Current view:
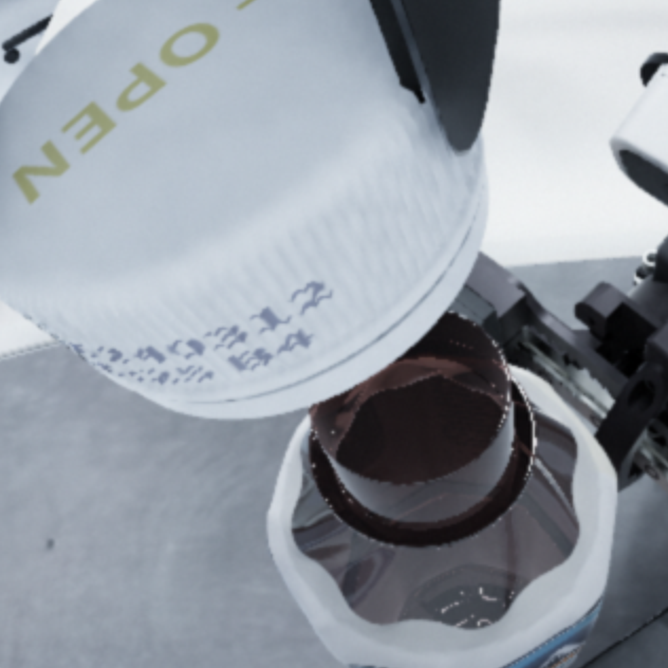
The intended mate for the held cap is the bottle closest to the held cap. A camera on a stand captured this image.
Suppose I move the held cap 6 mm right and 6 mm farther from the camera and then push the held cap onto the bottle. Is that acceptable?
Not yet. Tilt the held cap's rear end 7° right and 4° farther from the camera, pivoting on its bottom. Then make that move, and push it straight on.
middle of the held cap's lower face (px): (272, 220)
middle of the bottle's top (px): (408, 387)
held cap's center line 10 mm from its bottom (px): (205, 128)
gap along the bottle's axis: 38 mm
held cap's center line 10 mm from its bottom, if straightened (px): (221, 113)
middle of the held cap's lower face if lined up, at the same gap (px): (332, 141)
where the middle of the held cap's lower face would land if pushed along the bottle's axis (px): (373, 447)
